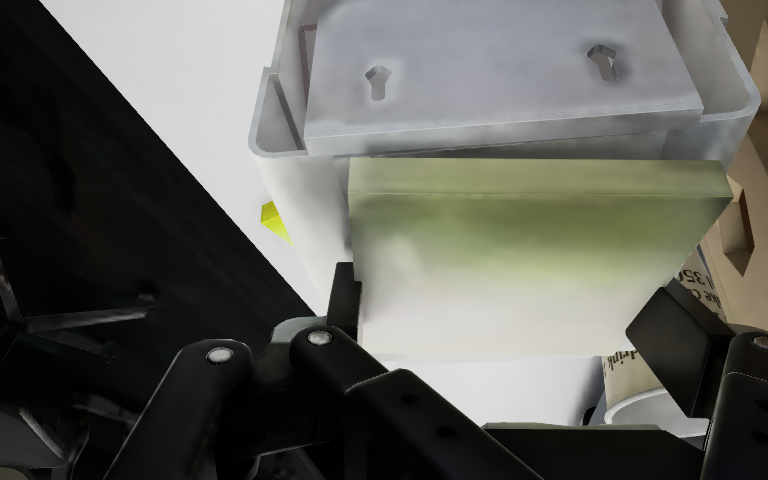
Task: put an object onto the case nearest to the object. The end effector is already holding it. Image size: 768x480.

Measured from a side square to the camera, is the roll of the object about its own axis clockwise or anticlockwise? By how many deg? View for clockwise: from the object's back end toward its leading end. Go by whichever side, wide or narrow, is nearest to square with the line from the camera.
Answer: 12.8° clockwise

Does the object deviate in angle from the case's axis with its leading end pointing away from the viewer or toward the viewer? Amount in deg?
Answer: 0.3° toward

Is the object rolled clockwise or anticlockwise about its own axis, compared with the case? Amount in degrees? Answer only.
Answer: 7.9° clockwise

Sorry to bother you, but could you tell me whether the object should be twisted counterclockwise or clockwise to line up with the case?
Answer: Counterclockwise

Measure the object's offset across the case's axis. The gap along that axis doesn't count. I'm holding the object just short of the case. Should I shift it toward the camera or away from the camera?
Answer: I should shift it away from the camera.

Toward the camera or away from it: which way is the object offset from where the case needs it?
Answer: Toward
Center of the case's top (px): [503, 277]
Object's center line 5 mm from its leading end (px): [505, 275]
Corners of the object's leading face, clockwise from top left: [348, 156], [719, 160], [608, 327], [361, 324]
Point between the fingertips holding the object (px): [491, 282]
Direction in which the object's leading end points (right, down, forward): [0.02, -0.82, 0.58]
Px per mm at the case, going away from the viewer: 1.8
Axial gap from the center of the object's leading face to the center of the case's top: 4.8 mm
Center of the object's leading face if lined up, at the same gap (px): [504, 291]
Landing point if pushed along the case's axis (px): [502, 243]
